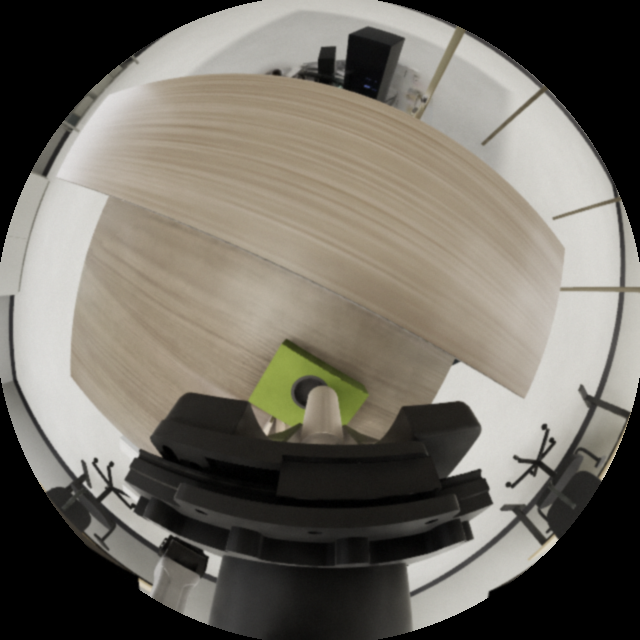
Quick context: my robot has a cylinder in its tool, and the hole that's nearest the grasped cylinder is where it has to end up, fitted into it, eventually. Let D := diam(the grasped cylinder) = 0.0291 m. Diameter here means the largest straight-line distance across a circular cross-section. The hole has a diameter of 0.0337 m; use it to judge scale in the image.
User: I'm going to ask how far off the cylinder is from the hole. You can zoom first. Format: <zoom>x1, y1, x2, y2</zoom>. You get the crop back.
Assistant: <zoom>230, 340, 370, 480</zoom>
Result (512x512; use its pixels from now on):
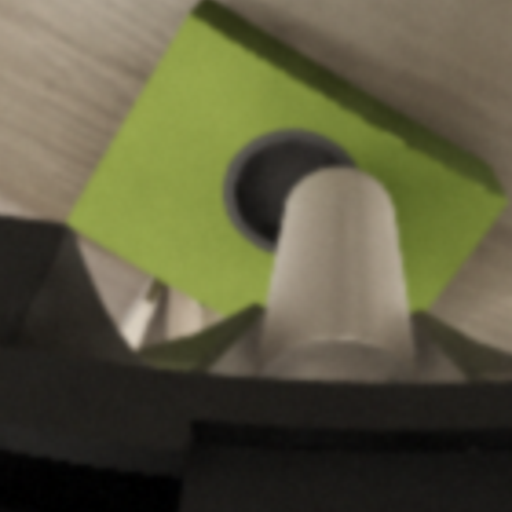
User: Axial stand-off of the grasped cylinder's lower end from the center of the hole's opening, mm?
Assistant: Unclear at this size: roughly 5 to 30 mm. A closer look would help.
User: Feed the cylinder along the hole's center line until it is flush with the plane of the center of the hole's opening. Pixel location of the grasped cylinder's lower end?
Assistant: [338, 194]
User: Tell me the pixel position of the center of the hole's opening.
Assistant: [293, 194]
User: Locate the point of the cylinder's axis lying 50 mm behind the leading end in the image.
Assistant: [337, 304]
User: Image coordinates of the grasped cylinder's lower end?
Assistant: [339, 217]
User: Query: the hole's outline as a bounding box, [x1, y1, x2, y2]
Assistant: [234, 140, 352, 246]
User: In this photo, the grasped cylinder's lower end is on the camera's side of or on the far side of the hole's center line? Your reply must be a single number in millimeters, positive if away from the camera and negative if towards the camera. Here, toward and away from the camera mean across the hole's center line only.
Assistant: -1
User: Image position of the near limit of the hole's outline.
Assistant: [295, 140]
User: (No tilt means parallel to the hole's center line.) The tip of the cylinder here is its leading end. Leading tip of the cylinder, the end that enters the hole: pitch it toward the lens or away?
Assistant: Toward the lens
